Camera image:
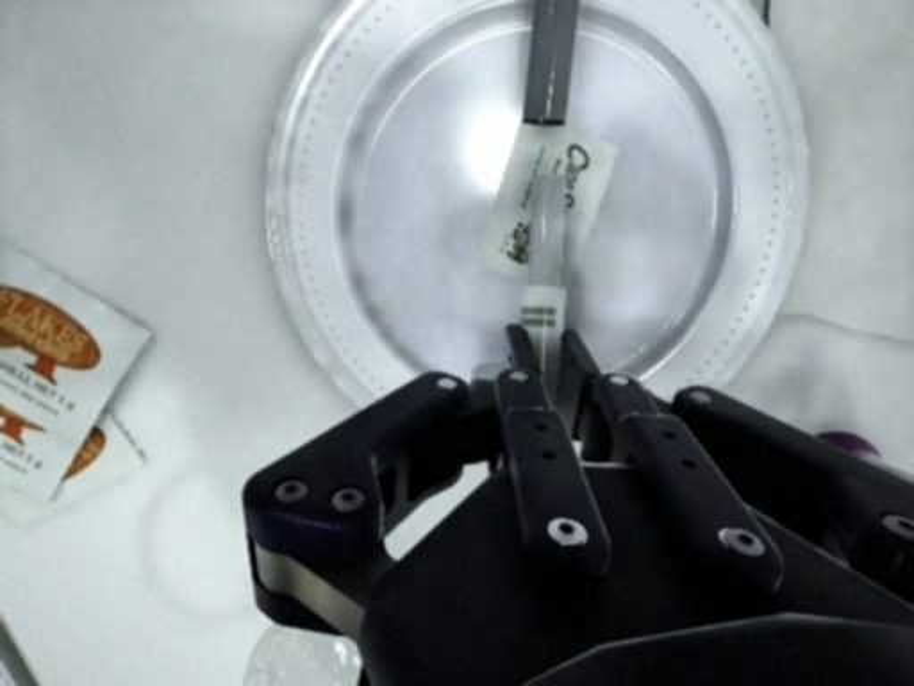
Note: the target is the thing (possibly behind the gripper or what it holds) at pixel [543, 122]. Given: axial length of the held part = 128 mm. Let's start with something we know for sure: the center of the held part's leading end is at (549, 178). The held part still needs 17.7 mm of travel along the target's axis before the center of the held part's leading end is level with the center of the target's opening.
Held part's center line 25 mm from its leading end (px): (545, 254)
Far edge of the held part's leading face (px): (548, 183)
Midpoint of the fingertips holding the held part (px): (536, 352)
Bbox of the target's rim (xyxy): [522, 118, 565, 125]
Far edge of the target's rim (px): (543, 125)
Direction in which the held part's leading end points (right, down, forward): [0.05, -1.00, -0.02]
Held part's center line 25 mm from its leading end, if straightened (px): (540, 255)
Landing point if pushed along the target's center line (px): (555, 120)
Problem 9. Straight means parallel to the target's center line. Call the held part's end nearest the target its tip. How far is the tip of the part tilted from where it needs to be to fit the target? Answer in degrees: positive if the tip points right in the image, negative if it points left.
-3.4°
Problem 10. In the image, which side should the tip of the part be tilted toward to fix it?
Right
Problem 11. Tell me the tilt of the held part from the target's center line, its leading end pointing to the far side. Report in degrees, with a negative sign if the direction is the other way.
14.7
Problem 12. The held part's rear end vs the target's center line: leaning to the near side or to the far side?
Near side
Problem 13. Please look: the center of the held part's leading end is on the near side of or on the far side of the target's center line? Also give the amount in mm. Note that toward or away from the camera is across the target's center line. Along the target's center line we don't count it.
Hard to tell from this view: somewhere between 9.0 mm to the near side and 6.0 mm to the far side. I'd look again from closer, or from another side.
